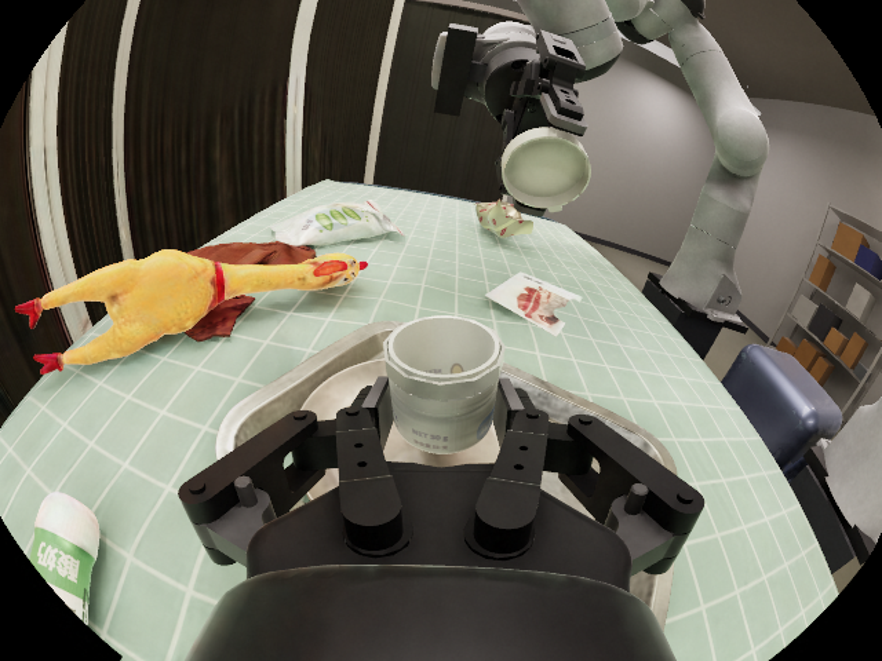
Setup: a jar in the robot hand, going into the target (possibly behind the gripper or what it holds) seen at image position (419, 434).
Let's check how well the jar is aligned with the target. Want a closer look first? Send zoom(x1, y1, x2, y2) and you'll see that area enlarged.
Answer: zoom(200, 161, 700, 661)
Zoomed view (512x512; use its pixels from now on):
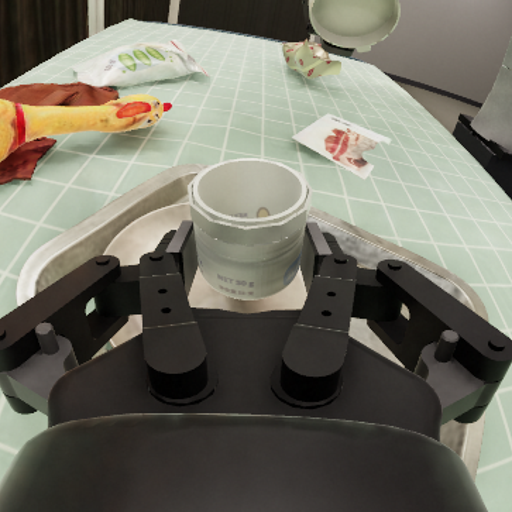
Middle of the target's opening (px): [224, 280]
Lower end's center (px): [249, 265]
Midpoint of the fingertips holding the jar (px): [249, 244]
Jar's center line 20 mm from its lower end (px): [249, 234]
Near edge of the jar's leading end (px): [241, 301]
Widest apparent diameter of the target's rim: 248 px
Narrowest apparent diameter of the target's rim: 193 px
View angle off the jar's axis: 43°
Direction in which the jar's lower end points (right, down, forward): [0.00, 0.86, 0.52]
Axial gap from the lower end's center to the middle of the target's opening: 22.3 mm
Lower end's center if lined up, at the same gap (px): [230, 252]
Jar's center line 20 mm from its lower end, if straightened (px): [257, 235]
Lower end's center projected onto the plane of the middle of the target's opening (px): [241, 292]
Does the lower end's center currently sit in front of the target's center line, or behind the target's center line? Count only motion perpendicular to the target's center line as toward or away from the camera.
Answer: In front
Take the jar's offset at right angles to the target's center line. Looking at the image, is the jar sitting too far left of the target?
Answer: No
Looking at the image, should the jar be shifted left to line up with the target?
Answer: Yes
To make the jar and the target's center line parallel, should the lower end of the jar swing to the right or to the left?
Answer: Left
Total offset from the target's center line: 11.6 mm
